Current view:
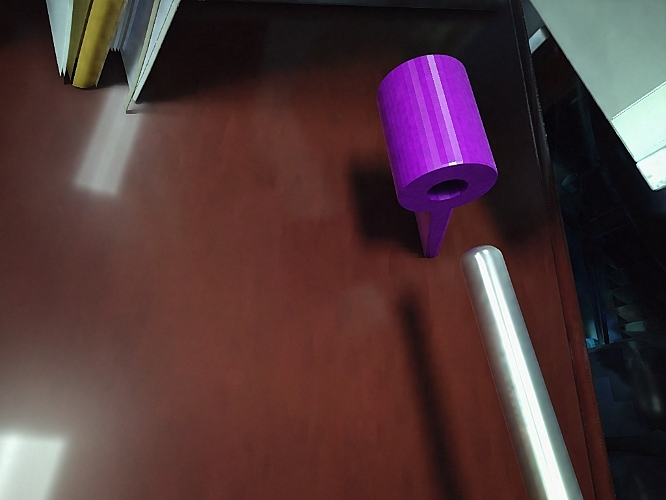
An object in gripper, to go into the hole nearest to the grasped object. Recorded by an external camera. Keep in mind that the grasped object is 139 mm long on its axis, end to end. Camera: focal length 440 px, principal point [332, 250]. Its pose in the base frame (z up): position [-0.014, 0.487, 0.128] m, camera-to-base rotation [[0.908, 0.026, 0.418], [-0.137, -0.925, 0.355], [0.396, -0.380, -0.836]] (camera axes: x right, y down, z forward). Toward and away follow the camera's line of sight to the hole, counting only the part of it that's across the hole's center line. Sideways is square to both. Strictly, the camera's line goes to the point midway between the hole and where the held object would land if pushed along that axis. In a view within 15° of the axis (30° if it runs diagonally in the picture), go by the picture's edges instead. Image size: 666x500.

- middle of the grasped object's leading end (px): [477, 249]
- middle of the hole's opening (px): [447, 190]
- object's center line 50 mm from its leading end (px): [548, 478]
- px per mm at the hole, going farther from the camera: 1.6
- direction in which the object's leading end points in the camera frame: [-0.16, -0.91, 0.38]
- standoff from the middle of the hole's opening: 19 mm
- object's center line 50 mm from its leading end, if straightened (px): [540, 478]
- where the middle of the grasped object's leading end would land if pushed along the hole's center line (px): [459, 182]
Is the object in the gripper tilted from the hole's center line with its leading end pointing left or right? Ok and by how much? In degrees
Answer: left, 2°
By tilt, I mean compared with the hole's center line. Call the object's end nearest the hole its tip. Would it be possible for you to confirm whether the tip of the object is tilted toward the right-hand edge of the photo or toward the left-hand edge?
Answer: It is tilted toward the left-hand edge.
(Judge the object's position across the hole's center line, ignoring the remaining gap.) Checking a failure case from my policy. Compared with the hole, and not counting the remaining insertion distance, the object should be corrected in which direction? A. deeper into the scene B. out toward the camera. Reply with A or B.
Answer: A
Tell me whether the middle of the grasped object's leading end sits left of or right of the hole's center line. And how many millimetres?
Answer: right, 3 mm
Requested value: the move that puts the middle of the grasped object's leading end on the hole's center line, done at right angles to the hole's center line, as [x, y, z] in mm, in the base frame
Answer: [-0.8, 0.0, -3.9]
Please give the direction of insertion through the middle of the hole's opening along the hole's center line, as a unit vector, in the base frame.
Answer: [0.00, 1.00, 0.00]
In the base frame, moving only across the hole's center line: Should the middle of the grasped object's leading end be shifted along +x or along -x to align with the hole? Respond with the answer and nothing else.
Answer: -x
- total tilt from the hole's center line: 2°
